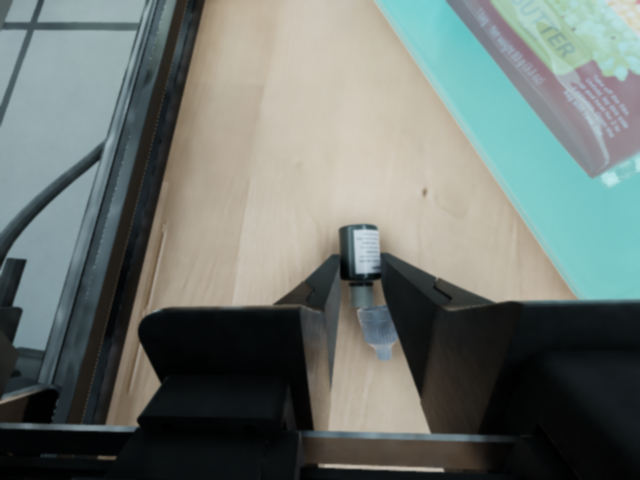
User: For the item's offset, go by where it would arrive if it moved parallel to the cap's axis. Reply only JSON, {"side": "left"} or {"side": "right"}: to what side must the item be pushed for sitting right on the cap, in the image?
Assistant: {"side": "right"}
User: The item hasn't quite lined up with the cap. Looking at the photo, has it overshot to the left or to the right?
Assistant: It has overshot to the left.
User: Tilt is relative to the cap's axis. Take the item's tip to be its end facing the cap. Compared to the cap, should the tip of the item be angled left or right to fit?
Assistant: Right.
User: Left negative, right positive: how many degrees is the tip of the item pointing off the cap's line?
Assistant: -7°
